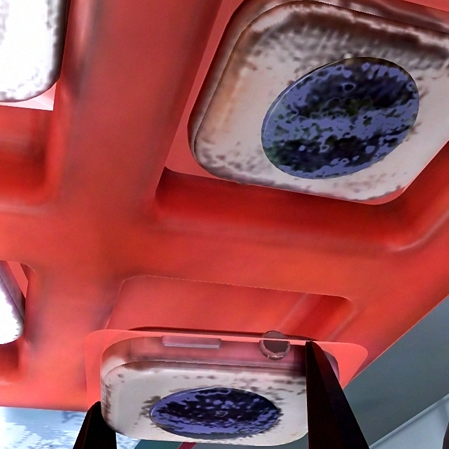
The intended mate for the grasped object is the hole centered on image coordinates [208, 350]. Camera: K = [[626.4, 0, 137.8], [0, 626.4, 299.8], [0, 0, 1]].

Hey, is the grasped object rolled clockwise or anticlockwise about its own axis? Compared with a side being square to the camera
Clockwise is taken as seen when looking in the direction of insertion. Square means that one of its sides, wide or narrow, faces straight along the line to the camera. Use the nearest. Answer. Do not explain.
Clockwise
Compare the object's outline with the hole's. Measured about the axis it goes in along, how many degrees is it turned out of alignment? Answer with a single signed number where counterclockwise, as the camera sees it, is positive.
+11 degrees
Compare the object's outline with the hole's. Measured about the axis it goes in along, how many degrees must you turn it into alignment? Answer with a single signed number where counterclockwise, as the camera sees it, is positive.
-11 degrees
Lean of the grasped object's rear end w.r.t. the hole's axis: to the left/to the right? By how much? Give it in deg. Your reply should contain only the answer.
4° left
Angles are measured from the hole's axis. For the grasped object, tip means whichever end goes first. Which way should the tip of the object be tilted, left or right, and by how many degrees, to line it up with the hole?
Left, 4 degrees
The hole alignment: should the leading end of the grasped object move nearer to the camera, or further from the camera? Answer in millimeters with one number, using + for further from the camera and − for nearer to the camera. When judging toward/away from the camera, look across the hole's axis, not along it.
28.2
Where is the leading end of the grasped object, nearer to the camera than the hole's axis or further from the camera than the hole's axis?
Nearer
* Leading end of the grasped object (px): (211, 371)
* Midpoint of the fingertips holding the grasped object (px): (197, 375)
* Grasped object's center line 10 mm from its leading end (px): (212, 416)
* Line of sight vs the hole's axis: 61°
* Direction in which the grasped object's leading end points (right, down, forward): [0.04, -0.84, 0.55]
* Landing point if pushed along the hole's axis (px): (203, 291)
